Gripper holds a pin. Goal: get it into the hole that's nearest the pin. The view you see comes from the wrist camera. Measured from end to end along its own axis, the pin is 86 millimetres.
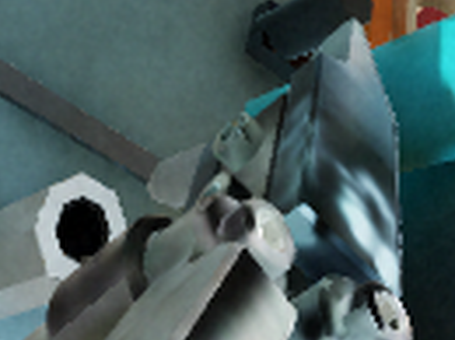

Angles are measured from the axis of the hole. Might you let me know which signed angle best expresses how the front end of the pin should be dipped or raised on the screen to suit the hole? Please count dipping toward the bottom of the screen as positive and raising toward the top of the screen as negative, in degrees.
+1.6°

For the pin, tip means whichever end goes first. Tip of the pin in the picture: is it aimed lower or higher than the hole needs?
higher

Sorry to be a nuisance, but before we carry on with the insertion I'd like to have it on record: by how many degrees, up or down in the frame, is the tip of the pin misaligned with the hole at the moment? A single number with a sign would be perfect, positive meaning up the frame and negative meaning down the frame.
+1.6°

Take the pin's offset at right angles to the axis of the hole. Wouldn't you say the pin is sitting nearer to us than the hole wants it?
No

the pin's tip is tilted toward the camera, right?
no

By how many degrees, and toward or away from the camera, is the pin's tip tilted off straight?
8.6 degrees, away from the camera.

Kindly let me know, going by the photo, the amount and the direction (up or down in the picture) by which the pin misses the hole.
Up, 2.3 mm
